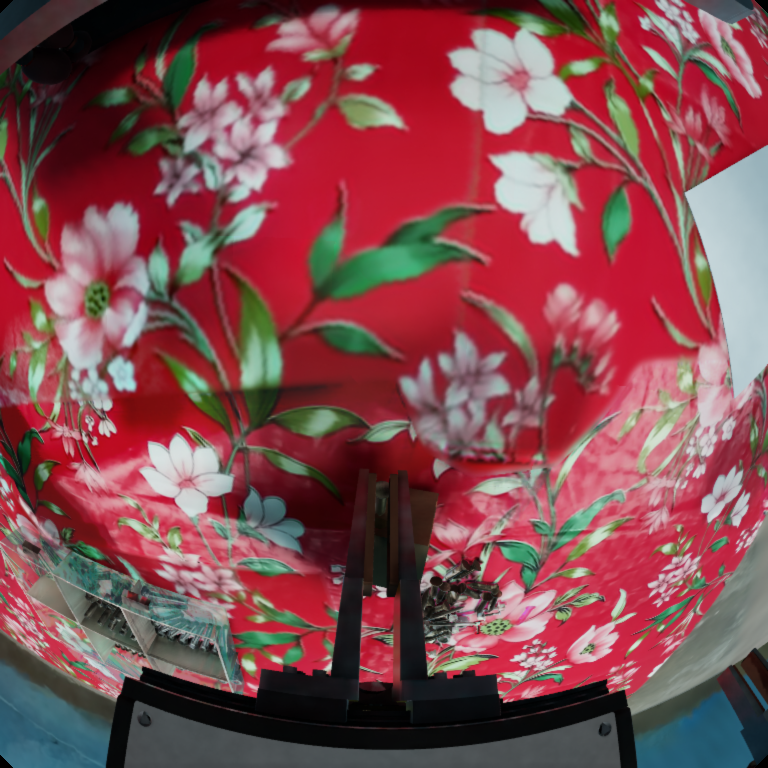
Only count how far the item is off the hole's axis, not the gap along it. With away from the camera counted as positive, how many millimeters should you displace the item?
-4.8 mm

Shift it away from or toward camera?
Toward

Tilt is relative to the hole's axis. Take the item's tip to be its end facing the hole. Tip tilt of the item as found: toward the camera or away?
As found, the tip is tilted 26° away from the camera.
